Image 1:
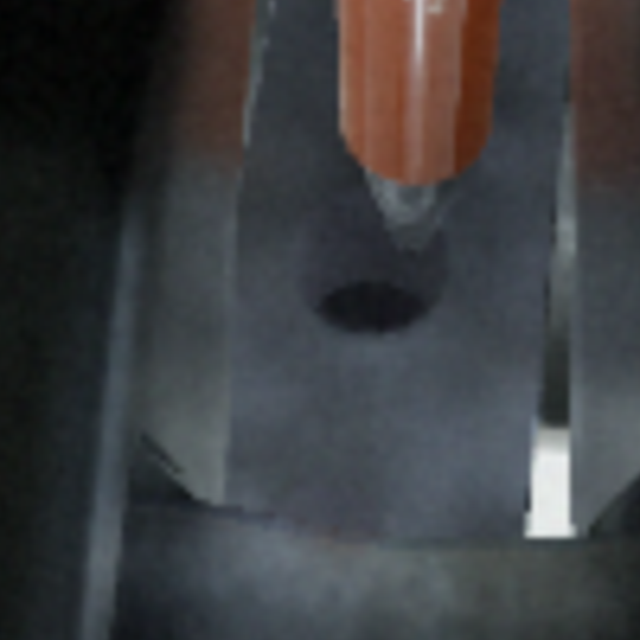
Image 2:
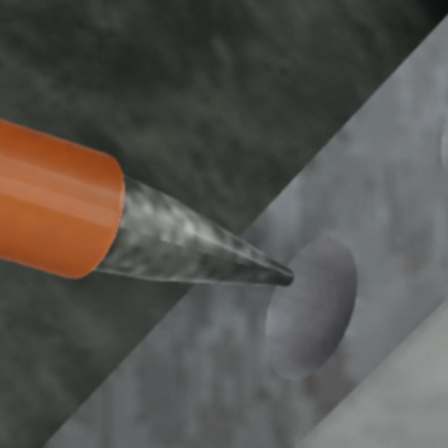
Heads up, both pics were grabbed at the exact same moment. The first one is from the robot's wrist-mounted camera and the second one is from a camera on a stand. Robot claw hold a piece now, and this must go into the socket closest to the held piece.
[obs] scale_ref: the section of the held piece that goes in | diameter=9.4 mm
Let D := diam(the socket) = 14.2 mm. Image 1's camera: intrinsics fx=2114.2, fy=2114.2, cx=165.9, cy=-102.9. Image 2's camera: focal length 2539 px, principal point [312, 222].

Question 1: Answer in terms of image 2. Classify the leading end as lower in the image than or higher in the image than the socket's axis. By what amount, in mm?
1.9 mm higher
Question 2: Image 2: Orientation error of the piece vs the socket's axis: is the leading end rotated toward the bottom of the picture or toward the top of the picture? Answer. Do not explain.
Up
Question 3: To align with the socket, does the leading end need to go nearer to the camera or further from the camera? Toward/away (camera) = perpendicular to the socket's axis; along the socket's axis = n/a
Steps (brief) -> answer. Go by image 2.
Image 2: leading end at [292, 279], socket at [310, 307]
Image 1: leading end at [410, 254], socket at [369, 258]
Let g be the gap along the axis, d the offset away from image 2's camera, and s the offset downward in image 2
s ≈ -1.9 mm
In image 2 it looks 2.6 mm out along the axis: 0.84 g + 0.55 d = 2.6
In image 1 it looks 3.7 mm across the axis (right is positive): 0.86 d - 0.51 s = 3.7
Solving: g = 1.0 mm, d = 3.2 mm
Final answer: Nearer
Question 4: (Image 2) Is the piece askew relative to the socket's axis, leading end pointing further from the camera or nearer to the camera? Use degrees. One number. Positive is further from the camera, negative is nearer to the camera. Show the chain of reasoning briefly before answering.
If it were straight, the piece would be seen about 57° from end-on
It's seen about 60° from end-on
Its rear end leans 60 - 57 = 3° further from the camera, so its leading end points nearer to the camera
Final answer: -3
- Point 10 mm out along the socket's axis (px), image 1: [368, 209]
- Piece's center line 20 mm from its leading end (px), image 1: [414, 136]
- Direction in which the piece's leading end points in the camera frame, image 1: [0.08, 0.61, 0.79]
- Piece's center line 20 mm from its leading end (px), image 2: [114, 224]
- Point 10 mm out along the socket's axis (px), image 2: [226, 277]
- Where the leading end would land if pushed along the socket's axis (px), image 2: [300, 282]
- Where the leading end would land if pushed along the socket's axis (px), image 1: [410, 259]
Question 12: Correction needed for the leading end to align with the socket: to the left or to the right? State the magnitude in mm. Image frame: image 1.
3.7 mm left
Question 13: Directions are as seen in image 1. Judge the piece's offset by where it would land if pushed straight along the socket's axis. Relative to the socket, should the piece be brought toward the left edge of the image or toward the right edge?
It should be brought toward the left edge.
